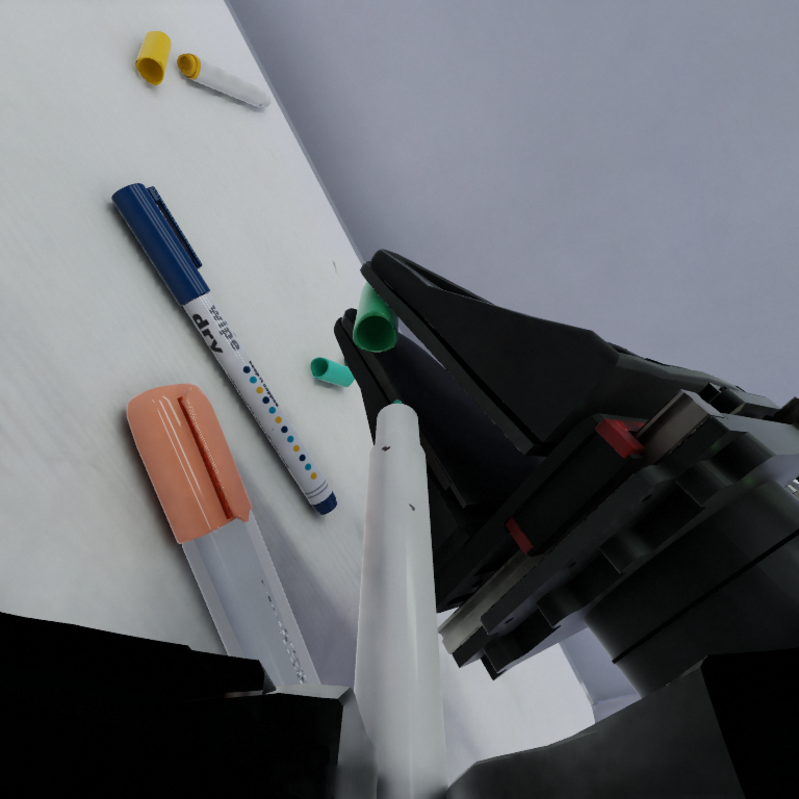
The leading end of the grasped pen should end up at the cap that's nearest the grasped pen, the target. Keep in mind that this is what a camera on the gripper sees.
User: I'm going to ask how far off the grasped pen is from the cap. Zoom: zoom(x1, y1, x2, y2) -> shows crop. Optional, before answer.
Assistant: zoom(270, 260, 550, 540)
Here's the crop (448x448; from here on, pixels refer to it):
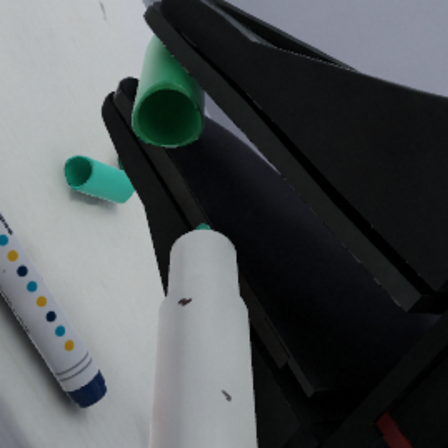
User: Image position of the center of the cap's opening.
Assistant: [167, 117]
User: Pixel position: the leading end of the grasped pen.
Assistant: [203, 226]
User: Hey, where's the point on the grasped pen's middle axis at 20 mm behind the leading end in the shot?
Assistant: [203, 318]
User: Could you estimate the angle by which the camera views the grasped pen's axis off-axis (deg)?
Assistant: 37
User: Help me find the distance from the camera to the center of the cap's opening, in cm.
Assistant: 13.1 cm
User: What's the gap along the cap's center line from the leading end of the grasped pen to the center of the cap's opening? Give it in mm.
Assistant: 19.4 mm
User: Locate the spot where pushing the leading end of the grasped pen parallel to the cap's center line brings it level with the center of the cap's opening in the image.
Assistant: [203, 165]
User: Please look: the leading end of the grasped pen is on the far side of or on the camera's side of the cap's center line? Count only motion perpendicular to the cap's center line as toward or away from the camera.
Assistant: Far side
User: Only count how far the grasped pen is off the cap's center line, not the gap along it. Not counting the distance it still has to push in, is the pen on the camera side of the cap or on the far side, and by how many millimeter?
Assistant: On the far side, 8.5 mm.
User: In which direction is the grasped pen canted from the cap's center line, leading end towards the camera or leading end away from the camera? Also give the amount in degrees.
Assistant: 5 degrees towards
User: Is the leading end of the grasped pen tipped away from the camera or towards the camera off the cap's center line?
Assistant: Towards
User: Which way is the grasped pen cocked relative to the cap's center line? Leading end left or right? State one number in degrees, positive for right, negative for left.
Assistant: -1
